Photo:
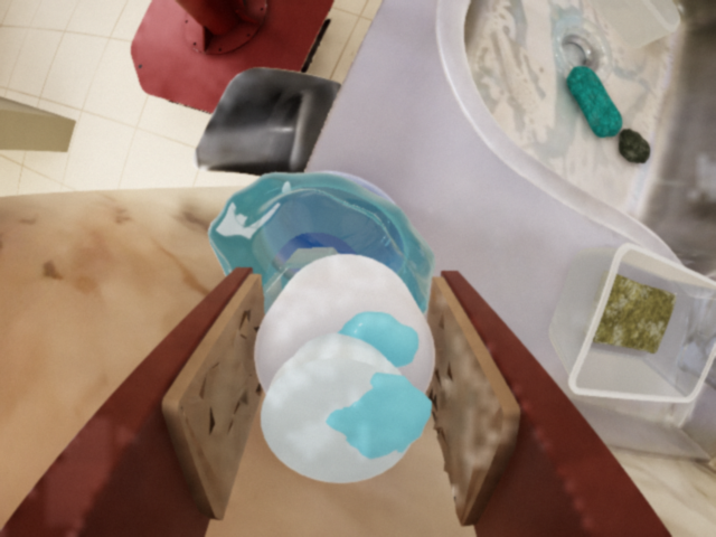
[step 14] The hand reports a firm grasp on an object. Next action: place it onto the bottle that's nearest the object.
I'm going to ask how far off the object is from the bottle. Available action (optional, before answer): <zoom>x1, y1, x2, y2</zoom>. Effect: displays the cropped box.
<zoom>170, 230, 470, 530</zoom>
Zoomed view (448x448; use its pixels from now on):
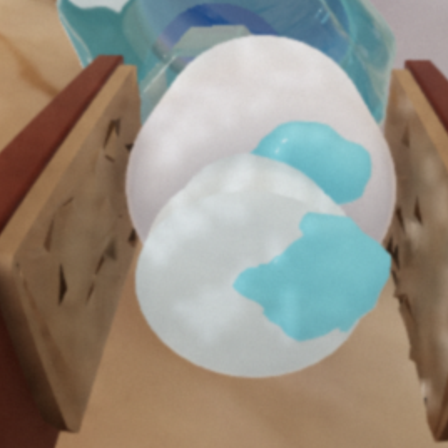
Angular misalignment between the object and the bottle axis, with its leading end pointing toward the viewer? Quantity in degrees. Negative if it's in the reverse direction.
-2
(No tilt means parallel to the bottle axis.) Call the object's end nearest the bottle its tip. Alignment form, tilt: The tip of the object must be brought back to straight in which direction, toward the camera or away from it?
The tip must be brought back 2° toward the camera.
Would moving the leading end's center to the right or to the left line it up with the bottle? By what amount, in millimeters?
8.9 mm left
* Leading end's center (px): (263, 140)
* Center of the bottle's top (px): (207, 121)
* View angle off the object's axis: 19°
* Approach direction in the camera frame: [-0.01, -0.22, 0.98]
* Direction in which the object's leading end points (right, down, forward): [-0.02, -0.18, 0.98]
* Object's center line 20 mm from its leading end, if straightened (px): (258, 205)
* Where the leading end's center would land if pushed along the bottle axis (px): (264, 124)
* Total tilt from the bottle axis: 2°
